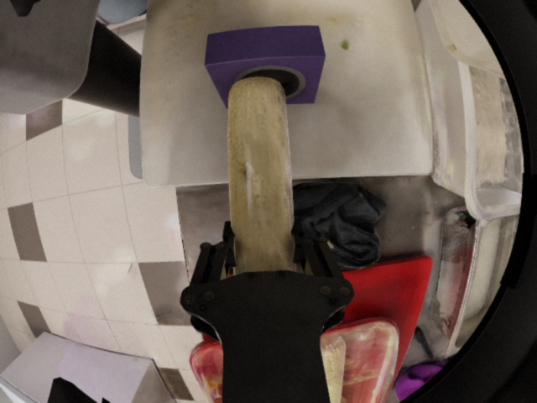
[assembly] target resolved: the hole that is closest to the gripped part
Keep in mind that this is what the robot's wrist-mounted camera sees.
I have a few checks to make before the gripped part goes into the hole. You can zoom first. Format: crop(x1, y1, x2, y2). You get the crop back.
crop(130, 20, 380, 270)
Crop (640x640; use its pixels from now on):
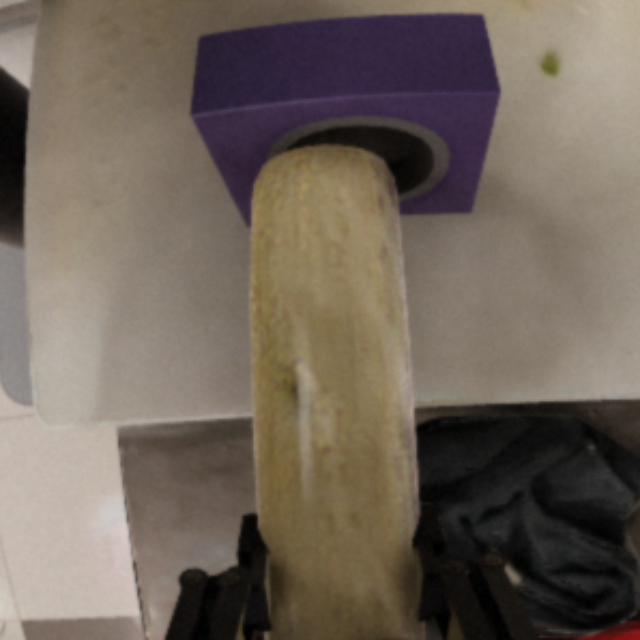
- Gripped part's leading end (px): (324, 169)
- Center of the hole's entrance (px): (357, 166)
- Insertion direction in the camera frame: [-0.04, -0.99, 0.09]
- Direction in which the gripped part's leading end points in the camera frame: [-0.05, -0.99, 0.09]
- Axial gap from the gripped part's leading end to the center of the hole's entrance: 0.14 cm
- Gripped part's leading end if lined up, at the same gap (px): (358, 169)
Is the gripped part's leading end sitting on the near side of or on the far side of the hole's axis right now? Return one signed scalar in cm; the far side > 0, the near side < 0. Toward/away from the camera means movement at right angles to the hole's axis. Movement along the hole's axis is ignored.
-0.13
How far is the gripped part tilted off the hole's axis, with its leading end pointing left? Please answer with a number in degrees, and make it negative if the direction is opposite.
0.3
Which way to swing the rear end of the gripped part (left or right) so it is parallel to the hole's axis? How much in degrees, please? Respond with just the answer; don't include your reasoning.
0.3° left
